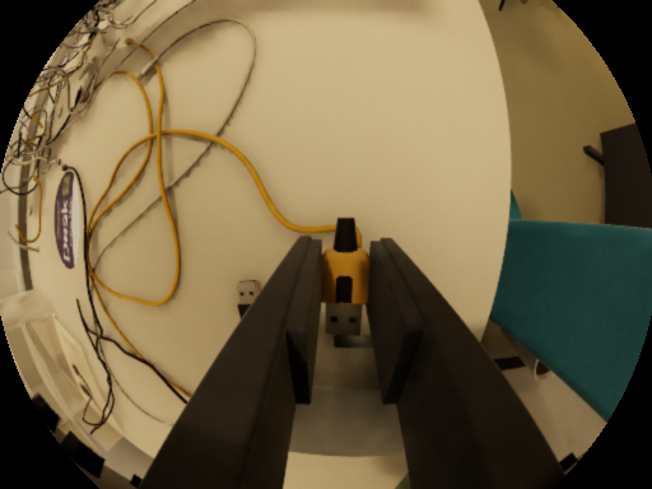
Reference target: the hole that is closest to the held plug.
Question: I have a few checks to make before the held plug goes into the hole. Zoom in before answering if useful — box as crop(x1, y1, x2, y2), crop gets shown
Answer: crop(260, 200, 480, 420)
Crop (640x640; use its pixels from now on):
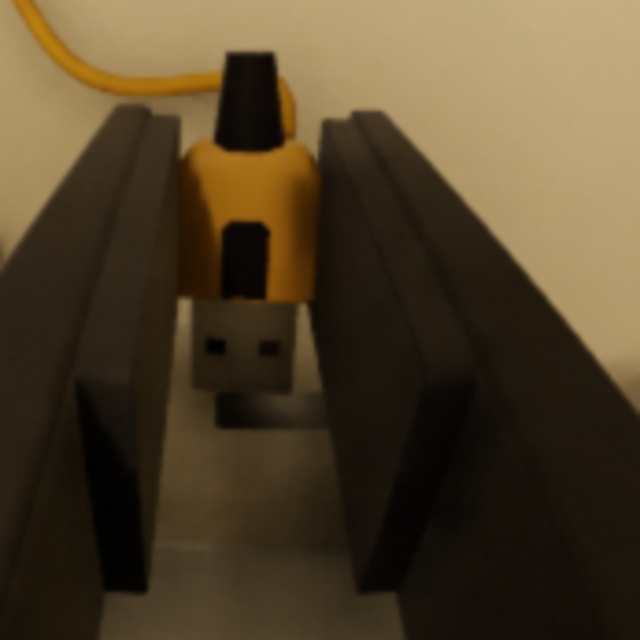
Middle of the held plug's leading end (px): (242, 383)
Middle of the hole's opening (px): (286, 409)
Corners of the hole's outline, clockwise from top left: (213, 390), (356, 390), (365, 428), (207, 428)
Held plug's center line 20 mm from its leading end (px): (247, 226)
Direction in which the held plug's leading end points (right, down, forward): [0.00, 0.99, 0.17]
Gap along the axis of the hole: 2.2 mm
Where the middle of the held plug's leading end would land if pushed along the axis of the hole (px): (242, 398)
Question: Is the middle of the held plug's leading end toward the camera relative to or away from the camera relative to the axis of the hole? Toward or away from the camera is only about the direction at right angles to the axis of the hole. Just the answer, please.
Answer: Away
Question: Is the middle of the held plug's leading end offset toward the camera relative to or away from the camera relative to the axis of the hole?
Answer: Away
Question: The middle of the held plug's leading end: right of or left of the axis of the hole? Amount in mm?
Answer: 5.3 mm left
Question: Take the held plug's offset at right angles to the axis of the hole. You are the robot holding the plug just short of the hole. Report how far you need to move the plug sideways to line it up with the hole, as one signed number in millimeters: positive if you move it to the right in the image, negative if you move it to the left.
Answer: +5.3 mm
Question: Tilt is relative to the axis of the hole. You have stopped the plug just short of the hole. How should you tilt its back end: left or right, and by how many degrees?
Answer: Left, 2°
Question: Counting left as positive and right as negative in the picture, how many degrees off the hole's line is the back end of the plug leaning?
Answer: -2°
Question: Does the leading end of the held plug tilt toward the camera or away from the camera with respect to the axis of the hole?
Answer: Away
